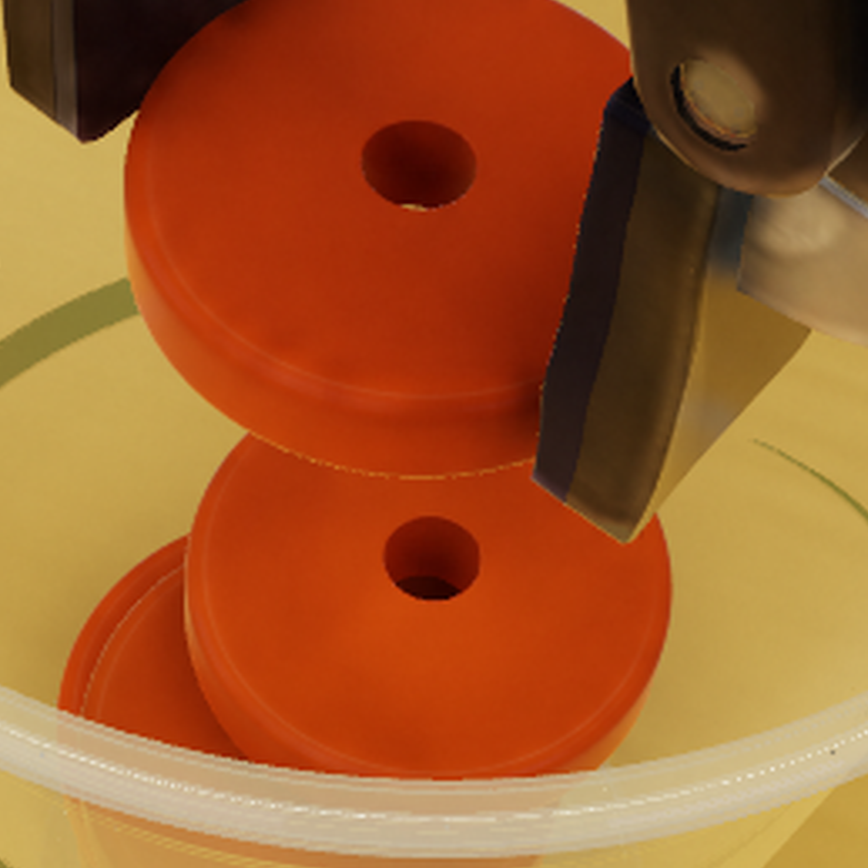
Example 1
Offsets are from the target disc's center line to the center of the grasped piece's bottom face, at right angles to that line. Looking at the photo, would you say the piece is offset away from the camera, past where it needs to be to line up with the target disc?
Yes

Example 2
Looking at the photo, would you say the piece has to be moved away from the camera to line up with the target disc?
No

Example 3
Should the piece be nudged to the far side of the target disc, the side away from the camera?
No

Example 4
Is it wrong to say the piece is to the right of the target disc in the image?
Yes

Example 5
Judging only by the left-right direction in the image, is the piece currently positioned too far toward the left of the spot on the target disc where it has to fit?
Yes

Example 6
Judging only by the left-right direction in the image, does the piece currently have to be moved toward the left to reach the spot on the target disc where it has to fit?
No
